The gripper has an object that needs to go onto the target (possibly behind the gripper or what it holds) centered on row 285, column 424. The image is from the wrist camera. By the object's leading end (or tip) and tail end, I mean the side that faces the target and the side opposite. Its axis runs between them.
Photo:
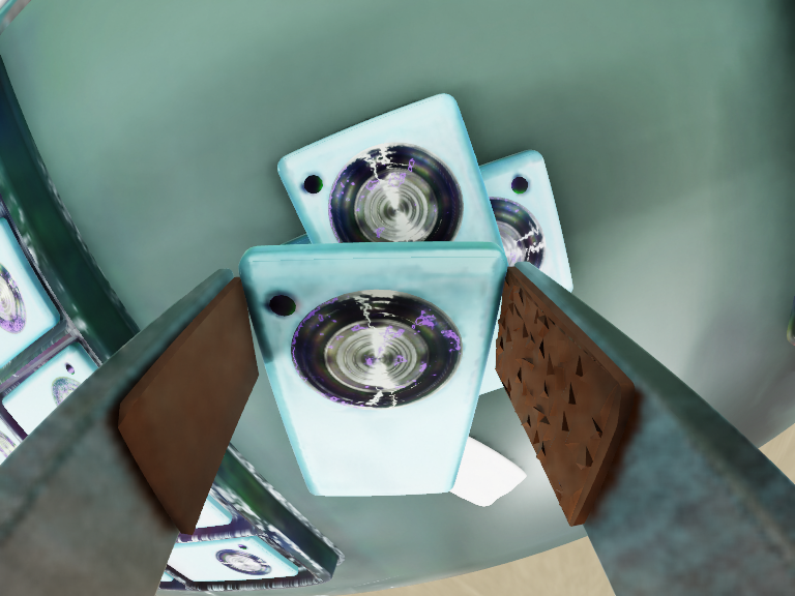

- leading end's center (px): (377, 401)
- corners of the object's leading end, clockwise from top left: (240, 244), (504, 239), (451, 478), (310, 482)
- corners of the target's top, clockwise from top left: (275, 164), (451, 94), (534, 377), (402, 421)
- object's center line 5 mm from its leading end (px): (377, 415)
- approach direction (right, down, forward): [-0.03, -0.45, 0.89]
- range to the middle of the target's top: 12.8 cm
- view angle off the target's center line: 25.3°
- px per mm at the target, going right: 3.2
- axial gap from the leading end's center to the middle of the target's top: 26.5 mm
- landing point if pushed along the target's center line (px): (378, 350)
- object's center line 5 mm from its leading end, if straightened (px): (377, 413)
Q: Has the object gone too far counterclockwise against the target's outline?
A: No
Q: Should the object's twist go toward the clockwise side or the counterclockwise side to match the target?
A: counterclockwise
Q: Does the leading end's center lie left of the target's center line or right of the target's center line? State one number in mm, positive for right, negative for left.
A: -16.3
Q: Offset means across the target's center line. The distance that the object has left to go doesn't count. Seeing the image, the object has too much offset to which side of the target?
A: The left
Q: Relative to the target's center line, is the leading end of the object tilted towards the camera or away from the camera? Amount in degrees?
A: 11.5° towards
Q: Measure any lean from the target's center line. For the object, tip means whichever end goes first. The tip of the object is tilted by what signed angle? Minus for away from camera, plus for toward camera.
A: +11.5°
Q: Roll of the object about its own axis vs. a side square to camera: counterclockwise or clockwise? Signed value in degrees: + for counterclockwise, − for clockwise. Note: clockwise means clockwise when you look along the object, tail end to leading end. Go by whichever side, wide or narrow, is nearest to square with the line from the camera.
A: +0.8
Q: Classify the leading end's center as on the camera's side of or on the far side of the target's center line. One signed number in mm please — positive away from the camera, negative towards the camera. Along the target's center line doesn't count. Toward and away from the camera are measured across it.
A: +23.5
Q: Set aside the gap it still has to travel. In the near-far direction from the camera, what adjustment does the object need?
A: Move it nearer the camera.
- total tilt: 11.5°
